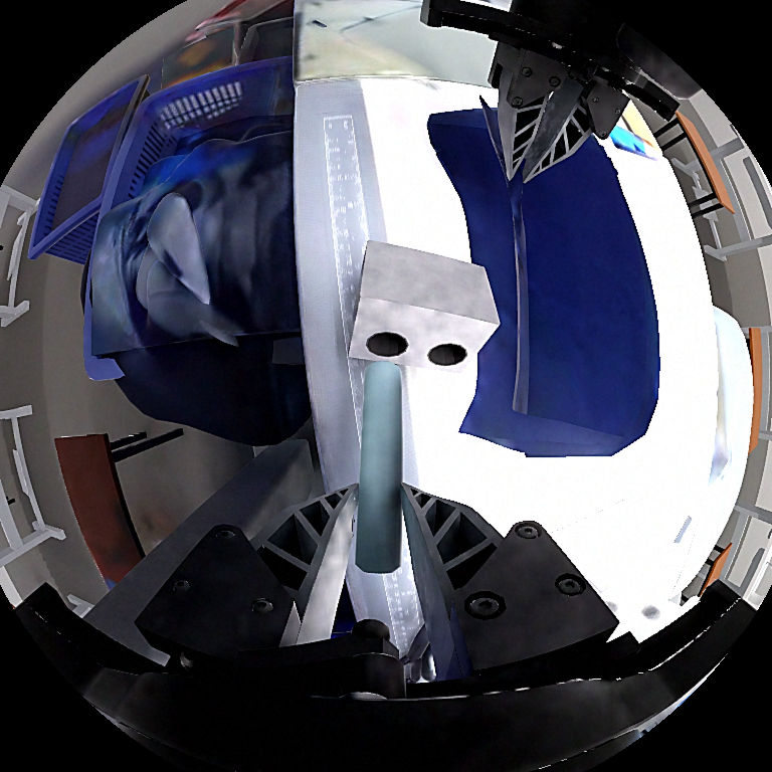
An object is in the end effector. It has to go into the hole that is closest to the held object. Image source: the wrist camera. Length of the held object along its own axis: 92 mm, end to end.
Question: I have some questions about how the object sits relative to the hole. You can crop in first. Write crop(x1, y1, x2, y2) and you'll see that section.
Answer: crop(270, 320, 470, 520)
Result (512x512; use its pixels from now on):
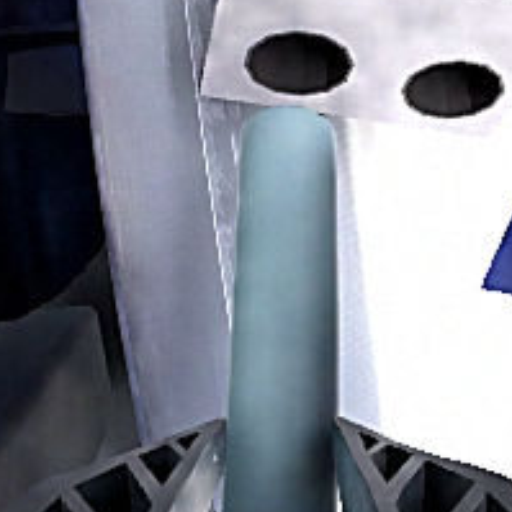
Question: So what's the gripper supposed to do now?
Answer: Move the object 1.5 mm right and 1.6 mm closer to the camera. Then push it straight in.
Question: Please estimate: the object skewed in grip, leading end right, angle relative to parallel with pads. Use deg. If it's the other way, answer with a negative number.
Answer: 2
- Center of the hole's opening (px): [298, 65]
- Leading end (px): [288, 121]
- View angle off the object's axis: 57°
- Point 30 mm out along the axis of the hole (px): [293, 202]
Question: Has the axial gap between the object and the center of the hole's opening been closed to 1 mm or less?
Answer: No
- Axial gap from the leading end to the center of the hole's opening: 12.2 mm
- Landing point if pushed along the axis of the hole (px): [290, 69]
